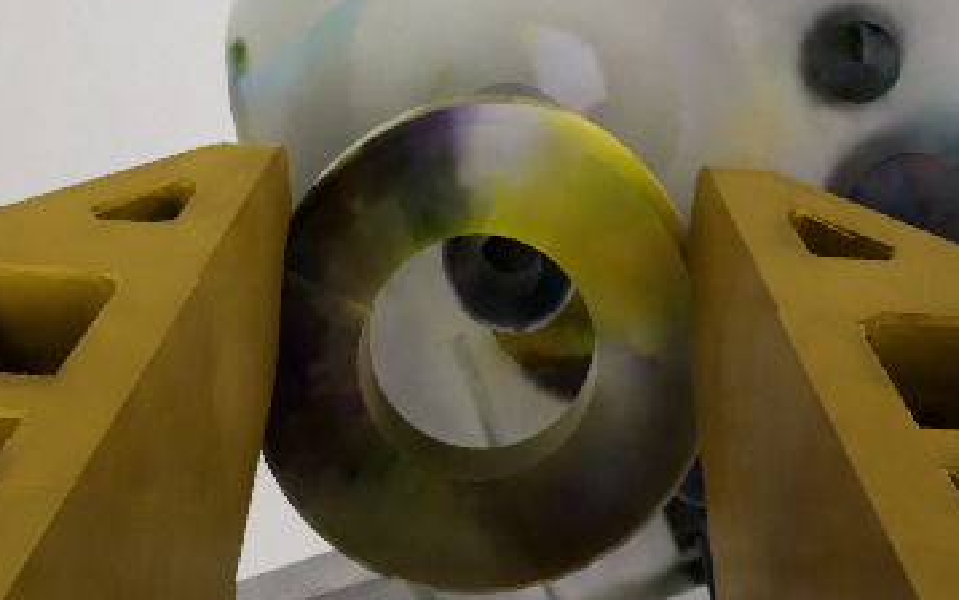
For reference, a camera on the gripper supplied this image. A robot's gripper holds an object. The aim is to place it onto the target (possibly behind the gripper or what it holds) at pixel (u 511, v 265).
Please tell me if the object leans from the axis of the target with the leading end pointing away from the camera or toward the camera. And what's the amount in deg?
away, 0.9 deg
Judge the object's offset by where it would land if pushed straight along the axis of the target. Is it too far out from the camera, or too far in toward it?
Too far out from the camera, 4.1 mm.
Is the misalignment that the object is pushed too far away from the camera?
Yes
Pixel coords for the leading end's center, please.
(476, 326)
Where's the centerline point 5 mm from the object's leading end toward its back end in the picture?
(474, 353)
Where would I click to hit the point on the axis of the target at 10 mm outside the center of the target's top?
(511, 314)
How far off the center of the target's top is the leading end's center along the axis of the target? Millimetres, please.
2.3 mm
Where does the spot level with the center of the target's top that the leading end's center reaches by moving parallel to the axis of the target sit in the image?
(477, 315)
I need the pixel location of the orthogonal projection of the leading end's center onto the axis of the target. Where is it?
(511, 275)
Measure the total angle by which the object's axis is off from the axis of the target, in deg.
0.9 deg
